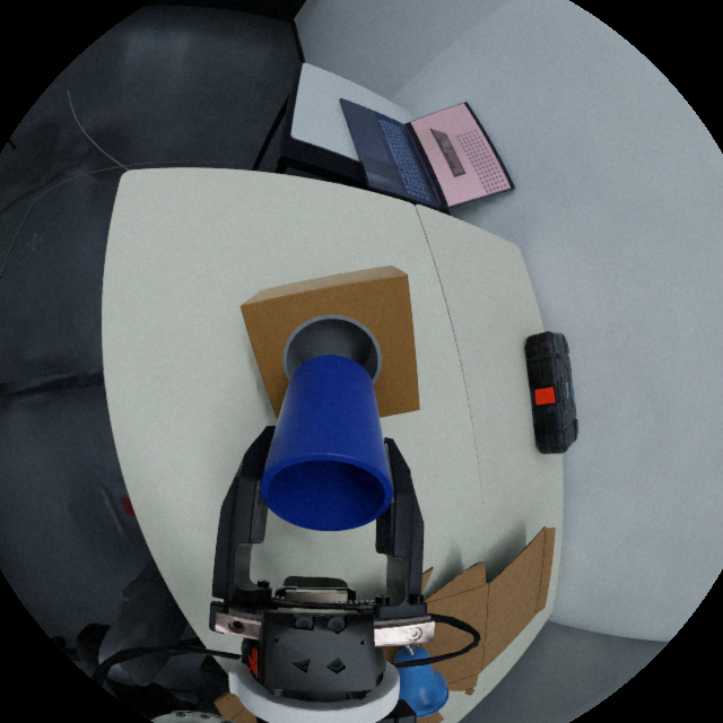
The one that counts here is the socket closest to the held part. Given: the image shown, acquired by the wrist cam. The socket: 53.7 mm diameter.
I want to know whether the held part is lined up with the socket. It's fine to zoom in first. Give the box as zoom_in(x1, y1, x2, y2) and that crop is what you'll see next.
zoom_in(190, 250, 480, 540)
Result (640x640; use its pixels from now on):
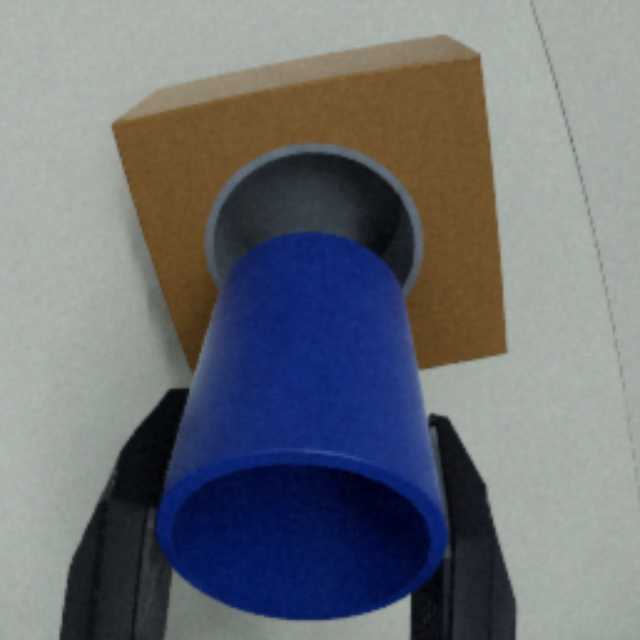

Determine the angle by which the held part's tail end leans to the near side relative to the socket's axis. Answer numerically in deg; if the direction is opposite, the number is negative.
-2

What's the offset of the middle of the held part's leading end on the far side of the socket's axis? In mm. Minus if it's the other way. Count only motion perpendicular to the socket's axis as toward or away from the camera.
15.1

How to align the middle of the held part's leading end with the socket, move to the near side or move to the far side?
Near side

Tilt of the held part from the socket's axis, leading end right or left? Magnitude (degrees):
1 degree right
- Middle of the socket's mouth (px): [313, 250]
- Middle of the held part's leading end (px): [311, 317]
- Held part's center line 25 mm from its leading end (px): [308, 377]
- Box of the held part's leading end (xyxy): [216, 231, 405, 391]
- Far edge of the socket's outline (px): [311, 336]
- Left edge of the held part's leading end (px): [217, 313]
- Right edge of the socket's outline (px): [414, 253]
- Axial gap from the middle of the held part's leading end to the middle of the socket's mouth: 9.6 mm
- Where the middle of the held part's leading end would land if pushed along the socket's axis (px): [311, 300]
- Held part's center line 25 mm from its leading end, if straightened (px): [310, 373]
